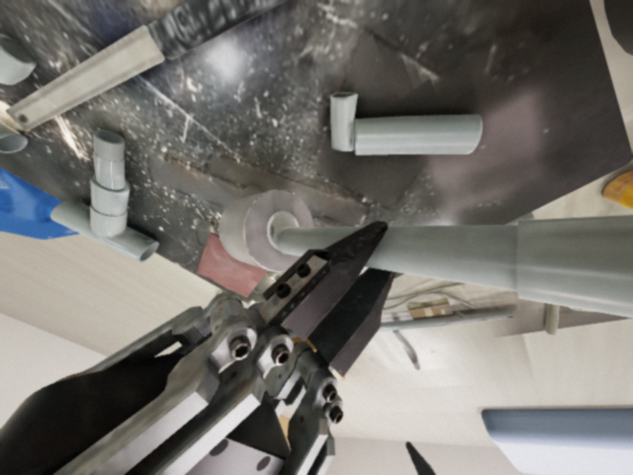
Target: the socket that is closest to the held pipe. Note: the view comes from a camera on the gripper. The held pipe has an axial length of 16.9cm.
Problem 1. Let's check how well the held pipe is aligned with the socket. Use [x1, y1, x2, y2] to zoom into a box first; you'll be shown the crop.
[250, 190, 360, 300]
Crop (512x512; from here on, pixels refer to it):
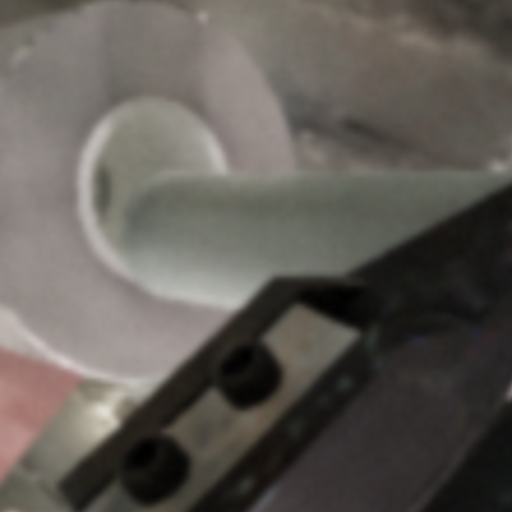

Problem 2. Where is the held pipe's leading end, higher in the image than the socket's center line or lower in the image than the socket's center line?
Lower

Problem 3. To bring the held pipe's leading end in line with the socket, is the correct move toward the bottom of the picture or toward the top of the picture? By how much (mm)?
Up, 7.2 mm

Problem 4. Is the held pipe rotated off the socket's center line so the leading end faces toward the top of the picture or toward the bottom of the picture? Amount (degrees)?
Down, 0.6°

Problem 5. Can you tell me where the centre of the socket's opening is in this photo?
[157, 191]

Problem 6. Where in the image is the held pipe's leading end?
[169, 234]

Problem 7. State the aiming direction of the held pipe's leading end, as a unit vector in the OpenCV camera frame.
[-0.68, -0.03, 0.74]

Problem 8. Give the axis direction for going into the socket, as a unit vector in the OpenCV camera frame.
[-0.68, -0.04, 0.73]

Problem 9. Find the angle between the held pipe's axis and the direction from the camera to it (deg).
33.9°

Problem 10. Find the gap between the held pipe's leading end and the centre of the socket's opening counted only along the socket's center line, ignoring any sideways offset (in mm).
2.2 mm

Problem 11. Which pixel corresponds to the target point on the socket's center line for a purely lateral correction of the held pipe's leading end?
[165, 192]

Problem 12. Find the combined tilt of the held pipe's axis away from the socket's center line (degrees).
1.0°
